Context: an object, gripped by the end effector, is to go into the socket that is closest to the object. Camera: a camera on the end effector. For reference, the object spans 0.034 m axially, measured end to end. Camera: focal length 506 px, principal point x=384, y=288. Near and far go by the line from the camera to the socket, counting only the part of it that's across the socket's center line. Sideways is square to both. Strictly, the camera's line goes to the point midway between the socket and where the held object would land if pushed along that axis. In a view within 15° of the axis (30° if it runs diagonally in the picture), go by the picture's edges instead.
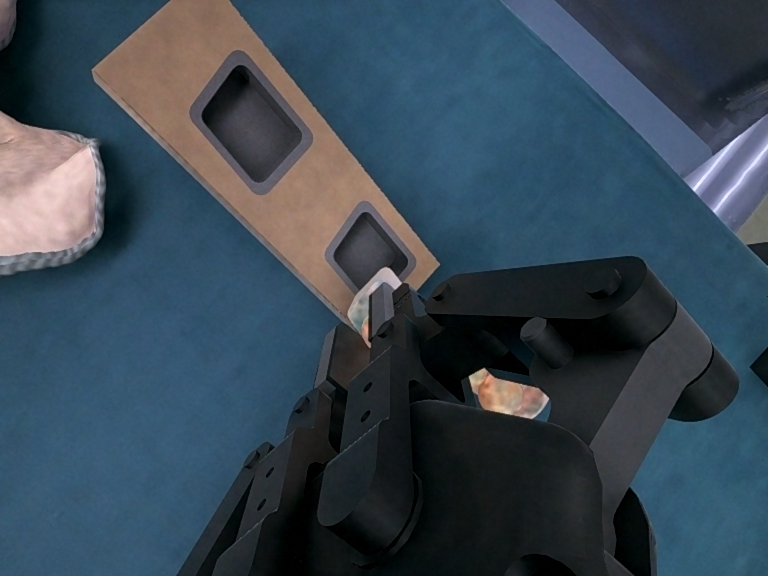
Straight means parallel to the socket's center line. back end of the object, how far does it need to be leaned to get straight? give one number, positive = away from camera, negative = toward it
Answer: +28.3°

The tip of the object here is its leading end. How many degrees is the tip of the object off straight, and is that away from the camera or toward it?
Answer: 28.3°, away from the camera

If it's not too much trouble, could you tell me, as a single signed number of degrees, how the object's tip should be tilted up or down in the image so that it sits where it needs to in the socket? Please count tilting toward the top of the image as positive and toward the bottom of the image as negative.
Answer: -16.8°

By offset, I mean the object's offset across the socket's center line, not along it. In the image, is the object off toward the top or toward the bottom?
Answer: Bottom

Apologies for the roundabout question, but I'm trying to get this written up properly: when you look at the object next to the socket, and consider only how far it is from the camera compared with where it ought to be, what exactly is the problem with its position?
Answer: It's too far from the camera

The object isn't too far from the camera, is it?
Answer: Yes, it is.
